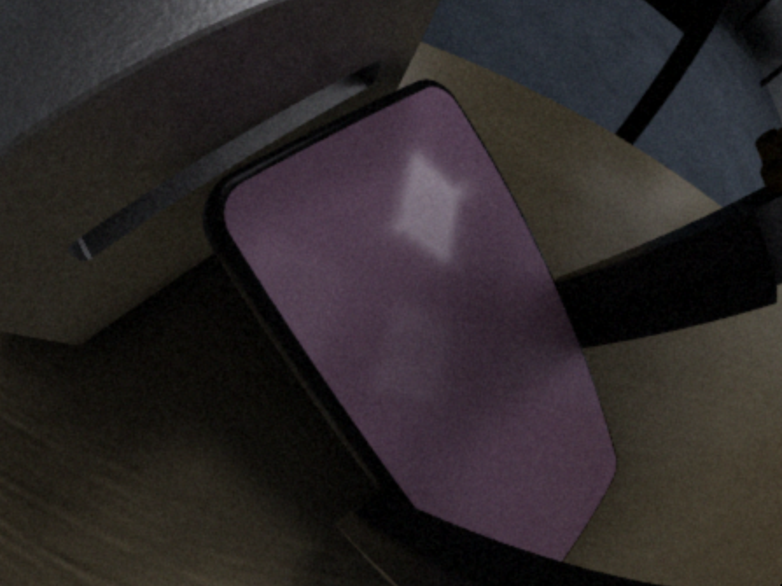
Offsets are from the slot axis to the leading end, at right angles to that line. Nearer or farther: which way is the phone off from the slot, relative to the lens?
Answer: Farther

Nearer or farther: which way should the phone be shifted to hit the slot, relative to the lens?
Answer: Nearer

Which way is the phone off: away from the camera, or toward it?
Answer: away

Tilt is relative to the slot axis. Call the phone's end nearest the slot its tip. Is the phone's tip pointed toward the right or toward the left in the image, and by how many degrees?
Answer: Toward the right, 7°

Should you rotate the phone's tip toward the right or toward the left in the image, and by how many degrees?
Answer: Toward the left, 7°

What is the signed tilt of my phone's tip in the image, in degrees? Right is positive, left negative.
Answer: 7°

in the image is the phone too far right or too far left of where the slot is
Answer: too far right

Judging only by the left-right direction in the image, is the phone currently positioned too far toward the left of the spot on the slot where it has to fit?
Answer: No

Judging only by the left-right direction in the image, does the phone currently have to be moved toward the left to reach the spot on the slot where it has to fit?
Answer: Yes

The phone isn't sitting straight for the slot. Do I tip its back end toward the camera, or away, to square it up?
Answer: Toward

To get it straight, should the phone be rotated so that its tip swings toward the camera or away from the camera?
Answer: Away from the camera
